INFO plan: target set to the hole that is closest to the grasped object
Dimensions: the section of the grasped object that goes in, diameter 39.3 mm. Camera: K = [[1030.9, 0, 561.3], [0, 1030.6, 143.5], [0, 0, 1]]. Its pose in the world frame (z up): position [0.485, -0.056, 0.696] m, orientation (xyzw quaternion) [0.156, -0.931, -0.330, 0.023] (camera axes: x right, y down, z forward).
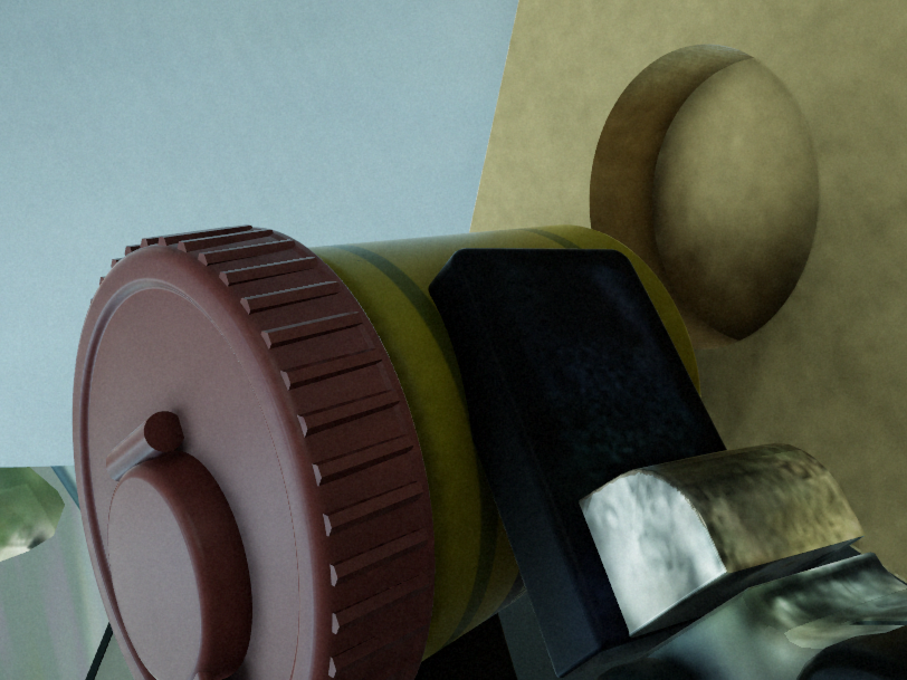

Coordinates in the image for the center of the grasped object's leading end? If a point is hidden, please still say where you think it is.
(585, 370)

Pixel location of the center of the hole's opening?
(691, 195)

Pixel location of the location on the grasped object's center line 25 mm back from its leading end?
(431, 422)

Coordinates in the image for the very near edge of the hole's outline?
(818, 182)

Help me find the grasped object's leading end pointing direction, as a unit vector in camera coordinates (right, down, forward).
[0.69, -0.07, 0.72]

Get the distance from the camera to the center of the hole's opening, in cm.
14.0 cm

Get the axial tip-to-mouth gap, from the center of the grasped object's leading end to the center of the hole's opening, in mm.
14.3

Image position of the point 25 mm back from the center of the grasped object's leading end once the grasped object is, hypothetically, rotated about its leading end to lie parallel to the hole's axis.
(419, 386)

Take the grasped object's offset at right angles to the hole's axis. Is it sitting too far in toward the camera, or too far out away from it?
Too far out away from it

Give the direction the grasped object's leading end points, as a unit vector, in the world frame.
[-0.74, 0.17, -0.65]

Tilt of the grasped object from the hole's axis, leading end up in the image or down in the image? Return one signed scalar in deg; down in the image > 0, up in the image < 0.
-9

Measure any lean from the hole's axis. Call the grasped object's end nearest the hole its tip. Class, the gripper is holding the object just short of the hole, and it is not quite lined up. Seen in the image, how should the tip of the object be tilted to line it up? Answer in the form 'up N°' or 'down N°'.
down 9°

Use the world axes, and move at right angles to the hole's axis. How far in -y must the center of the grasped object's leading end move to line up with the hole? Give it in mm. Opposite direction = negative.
19.0

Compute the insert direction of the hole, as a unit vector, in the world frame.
[-0.83, 0.22, -0.51]

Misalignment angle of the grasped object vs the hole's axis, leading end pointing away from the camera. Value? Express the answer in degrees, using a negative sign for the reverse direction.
5

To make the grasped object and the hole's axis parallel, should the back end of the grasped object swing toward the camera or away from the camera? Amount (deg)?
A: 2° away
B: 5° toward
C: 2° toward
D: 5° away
D
